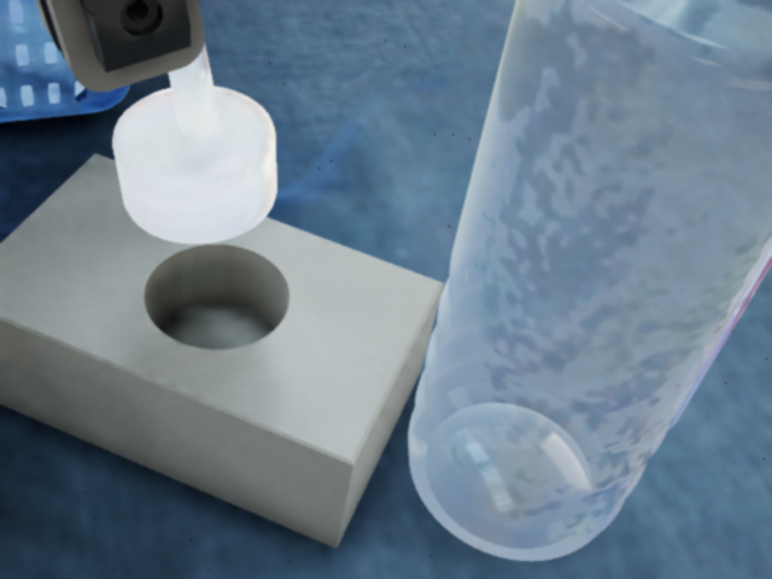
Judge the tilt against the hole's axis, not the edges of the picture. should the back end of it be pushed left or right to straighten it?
right
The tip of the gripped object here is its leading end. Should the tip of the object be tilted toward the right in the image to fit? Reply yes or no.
no
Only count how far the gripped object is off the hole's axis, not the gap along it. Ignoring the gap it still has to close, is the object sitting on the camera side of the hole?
No
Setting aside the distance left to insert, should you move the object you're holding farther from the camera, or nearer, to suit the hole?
Nearer
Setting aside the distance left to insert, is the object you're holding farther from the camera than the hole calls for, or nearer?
Farther
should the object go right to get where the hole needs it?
yes
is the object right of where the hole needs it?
no
